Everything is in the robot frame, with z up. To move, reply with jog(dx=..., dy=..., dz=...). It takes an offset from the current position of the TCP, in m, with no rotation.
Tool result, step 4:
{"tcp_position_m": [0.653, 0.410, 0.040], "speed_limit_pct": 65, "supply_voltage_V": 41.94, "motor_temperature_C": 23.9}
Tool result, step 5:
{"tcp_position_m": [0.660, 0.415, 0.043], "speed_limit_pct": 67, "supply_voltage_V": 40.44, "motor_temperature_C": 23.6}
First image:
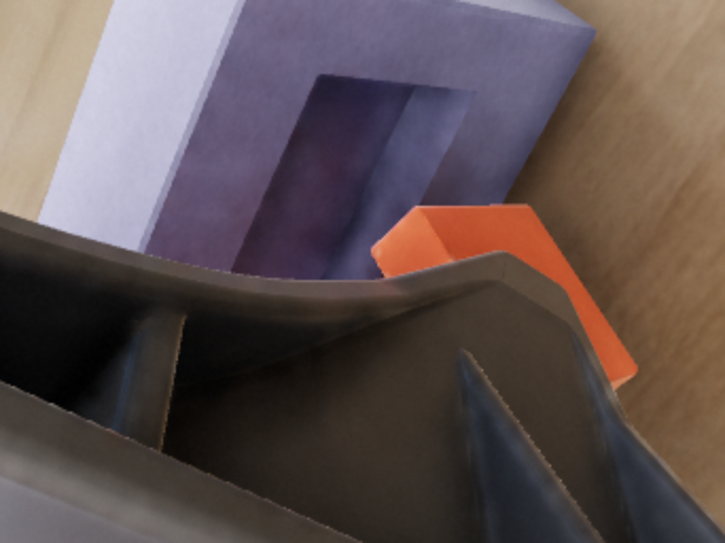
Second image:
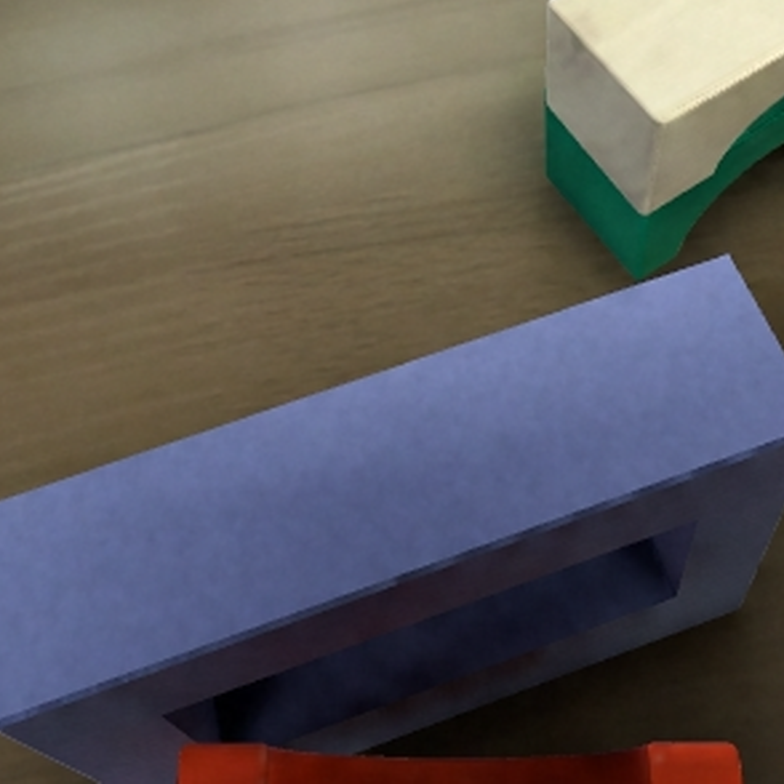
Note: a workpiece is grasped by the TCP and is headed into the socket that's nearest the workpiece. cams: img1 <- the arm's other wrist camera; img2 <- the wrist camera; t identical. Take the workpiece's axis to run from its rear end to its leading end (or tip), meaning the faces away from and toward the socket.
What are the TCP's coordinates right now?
[0.660, 0.415, 0.043]
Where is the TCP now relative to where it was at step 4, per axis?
[0.007, 0.005, 0.003]
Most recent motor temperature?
23.6 C
